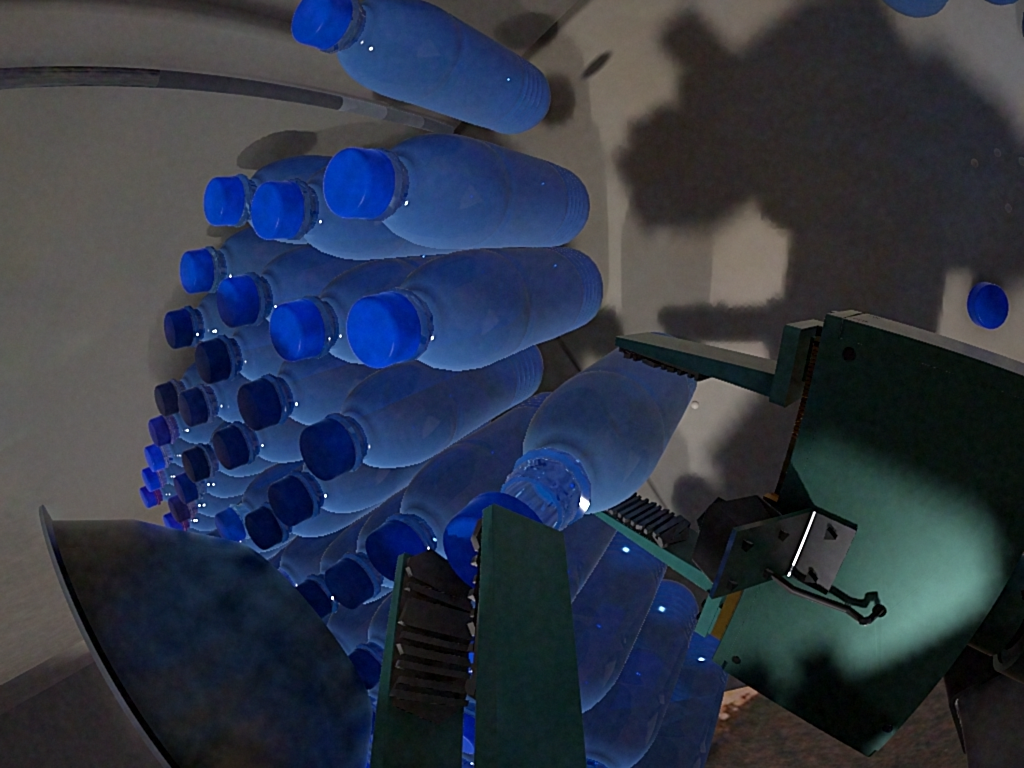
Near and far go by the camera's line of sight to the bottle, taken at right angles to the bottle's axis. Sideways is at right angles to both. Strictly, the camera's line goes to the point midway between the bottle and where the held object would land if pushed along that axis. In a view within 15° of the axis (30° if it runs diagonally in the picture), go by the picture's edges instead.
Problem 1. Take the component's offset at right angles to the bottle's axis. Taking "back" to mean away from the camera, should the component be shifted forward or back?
back

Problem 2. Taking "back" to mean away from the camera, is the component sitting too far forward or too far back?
too far forward

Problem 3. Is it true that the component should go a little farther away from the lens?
Yes
